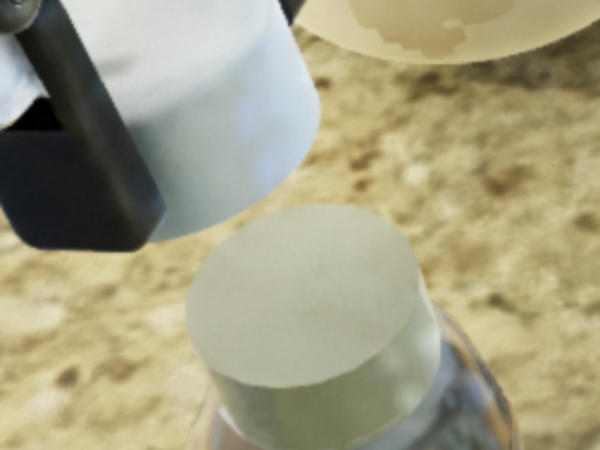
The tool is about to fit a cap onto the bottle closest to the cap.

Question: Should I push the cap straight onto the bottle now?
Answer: No. Tilt the cap's back end 9 degrees towards the camera, pivoting on its leading end. Shift the cap 9.2 mm right and 2.7 mm towards the camera. Then guide it straight on.
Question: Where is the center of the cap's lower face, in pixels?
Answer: [178, 147]
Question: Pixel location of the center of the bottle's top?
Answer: [300, 292]
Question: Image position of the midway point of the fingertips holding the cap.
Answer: [179, 128]
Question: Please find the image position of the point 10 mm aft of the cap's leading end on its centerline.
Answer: [155, 91]
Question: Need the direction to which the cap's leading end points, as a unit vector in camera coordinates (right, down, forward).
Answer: [0.32, 0.73, 0.60]
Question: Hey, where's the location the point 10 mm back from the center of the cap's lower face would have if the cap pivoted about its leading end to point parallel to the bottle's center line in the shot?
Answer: [159, 97]
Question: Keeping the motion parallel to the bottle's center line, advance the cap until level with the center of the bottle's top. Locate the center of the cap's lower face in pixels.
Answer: [237, 301]
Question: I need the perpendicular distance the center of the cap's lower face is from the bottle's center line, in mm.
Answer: 9.6
